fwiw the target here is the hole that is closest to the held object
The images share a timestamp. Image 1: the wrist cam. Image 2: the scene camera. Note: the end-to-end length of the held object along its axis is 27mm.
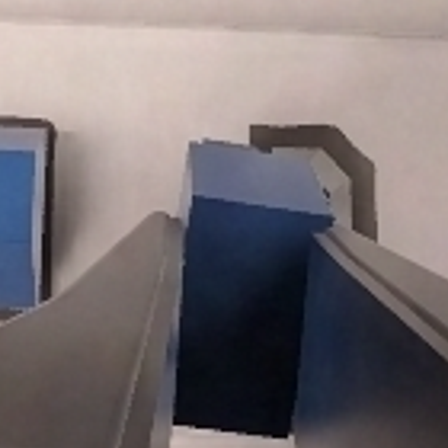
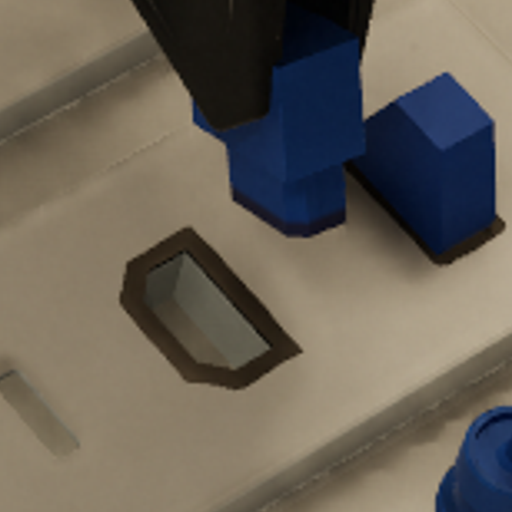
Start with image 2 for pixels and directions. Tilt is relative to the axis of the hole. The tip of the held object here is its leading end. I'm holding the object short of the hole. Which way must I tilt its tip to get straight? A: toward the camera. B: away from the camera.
B
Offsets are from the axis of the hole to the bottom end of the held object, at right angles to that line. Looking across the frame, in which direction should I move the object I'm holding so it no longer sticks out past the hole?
To the left.
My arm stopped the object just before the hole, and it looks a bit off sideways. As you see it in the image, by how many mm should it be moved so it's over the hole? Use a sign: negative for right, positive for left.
+6.2 mm
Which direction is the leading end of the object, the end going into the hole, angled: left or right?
right
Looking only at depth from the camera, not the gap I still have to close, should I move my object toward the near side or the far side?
Toward the near side.
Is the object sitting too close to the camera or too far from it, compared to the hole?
Too far
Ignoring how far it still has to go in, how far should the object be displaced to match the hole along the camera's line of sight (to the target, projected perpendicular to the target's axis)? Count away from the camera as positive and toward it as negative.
-10.8 mm
